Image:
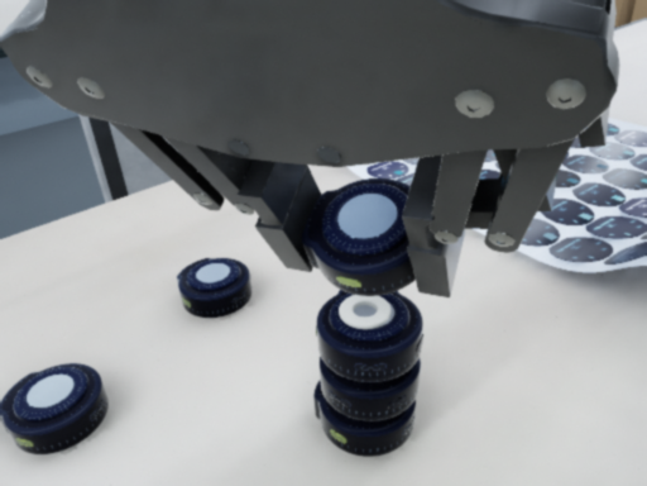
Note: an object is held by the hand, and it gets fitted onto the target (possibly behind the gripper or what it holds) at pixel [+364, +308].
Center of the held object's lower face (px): (371, 247)
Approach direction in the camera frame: [0.06, 0.85, 0.52]
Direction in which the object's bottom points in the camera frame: [0.22, 0.62, 0.75]

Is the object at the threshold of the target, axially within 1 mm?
No
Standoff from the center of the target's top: 20.4 mm
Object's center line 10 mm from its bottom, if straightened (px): (371, 211)
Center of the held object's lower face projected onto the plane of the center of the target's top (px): (372, 311)

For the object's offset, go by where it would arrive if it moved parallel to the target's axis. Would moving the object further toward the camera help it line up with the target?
No

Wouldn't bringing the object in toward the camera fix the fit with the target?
No

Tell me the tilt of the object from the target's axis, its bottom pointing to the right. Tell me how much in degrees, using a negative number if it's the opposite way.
9

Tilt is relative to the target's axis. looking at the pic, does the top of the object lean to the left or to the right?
left

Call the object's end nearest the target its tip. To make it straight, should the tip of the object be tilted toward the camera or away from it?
The tip should be tilted 19° toward the camera.

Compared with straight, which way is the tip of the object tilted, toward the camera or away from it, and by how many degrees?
Away from the camera, 19°
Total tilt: 21 degrees
